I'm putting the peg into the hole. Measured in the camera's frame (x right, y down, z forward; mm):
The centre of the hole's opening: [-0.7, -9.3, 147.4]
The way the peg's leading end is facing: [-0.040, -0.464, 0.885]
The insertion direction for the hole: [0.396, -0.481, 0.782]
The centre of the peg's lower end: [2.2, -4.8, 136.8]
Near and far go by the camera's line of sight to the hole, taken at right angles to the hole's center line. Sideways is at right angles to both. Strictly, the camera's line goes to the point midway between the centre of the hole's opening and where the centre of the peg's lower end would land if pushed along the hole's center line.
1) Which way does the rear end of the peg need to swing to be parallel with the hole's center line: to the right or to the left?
Left
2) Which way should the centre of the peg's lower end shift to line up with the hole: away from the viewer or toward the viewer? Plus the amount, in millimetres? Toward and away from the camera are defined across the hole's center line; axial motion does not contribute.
6 mm away
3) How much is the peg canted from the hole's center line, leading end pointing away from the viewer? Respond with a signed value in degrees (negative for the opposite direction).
19
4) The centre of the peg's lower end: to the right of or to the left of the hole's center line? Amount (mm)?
5 mm right
